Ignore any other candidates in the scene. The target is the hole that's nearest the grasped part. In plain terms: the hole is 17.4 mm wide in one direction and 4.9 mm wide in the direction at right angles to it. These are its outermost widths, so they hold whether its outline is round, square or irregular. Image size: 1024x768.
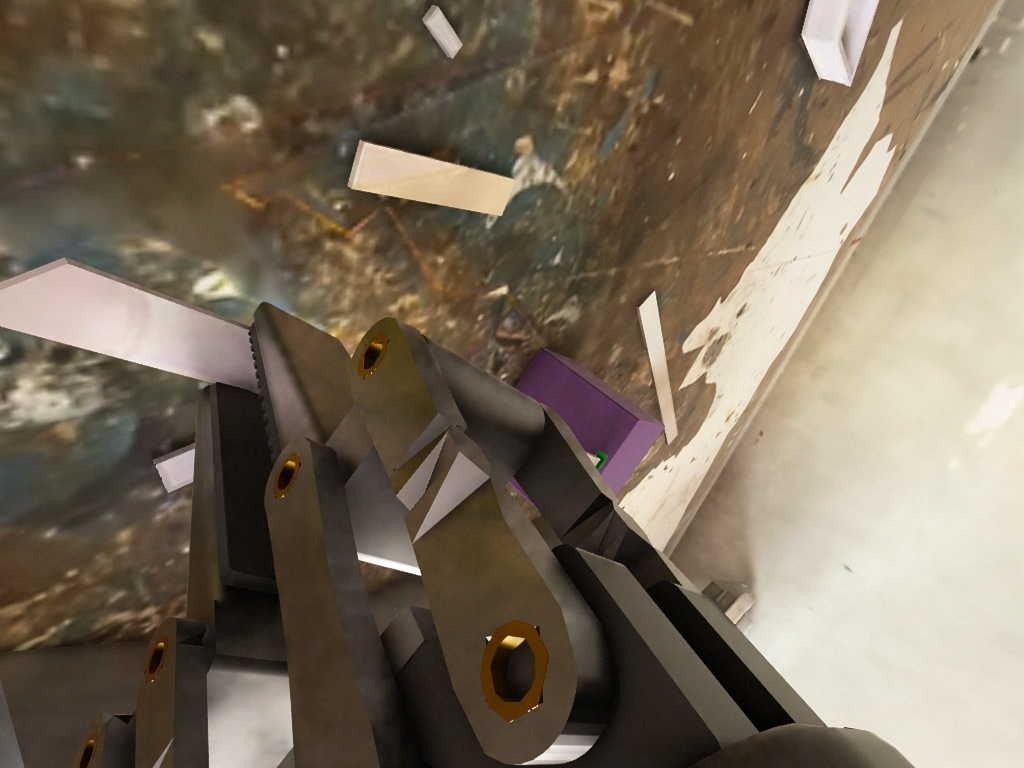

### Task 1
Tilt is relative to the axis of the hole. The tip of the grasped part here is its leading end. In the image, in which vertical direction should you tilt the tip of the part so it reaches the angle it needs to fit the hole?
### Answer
Up
